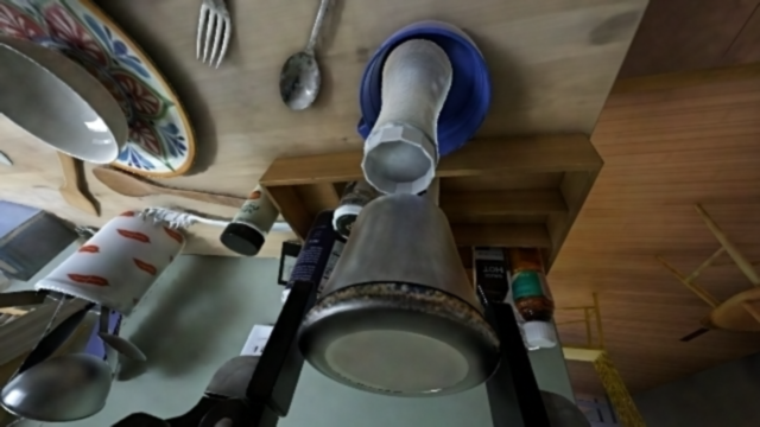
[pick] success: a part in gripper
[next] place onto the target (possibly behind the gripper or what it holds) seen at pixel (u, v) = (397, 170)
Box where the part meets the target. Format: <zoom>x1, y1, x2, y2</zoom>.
<zoom>250, 37, 640, 427</zoom>
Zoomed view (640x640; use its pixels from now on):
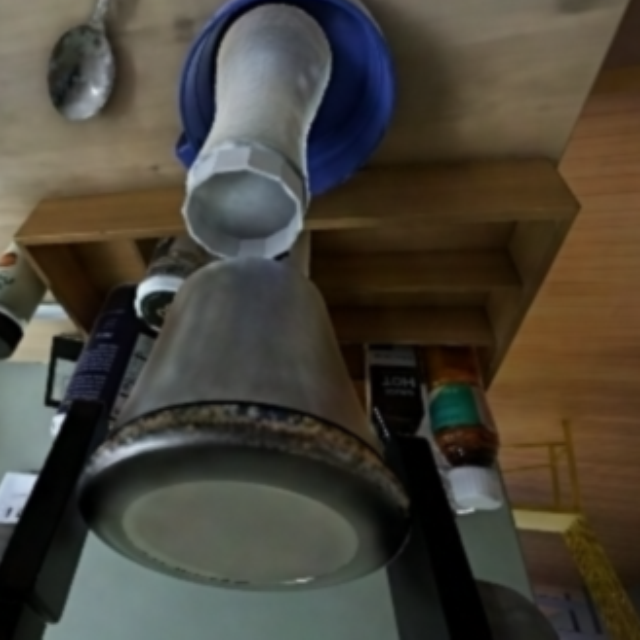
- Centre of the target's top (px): [241, 219]
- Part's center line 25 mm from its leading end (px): [244, 383]
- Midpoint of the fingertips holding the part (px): [243, 416]
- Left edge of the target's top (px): [181, 209]
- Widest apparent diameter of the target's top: 121 px
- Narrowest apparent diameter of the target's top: 95 px
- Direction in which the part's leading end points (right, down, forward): [0.10, -0.61, 0.79]
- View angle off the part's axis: 42°
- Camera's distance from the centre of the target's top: 15.4 cm
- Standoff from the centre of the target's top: 40 mm
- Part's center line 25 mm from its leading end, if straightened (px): [236, 392]
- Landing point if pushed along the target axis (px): [260, 237]
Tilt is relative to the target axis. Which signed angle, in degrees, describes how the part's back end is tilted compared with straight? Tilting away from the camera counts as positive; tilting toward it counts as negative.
-11°
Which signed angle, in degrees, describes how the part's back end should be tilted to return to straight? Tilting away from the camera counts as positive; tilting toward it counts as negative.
+11°
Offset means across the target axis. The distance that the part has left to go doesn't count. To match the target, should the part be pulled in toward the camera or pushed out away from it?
Pulled in
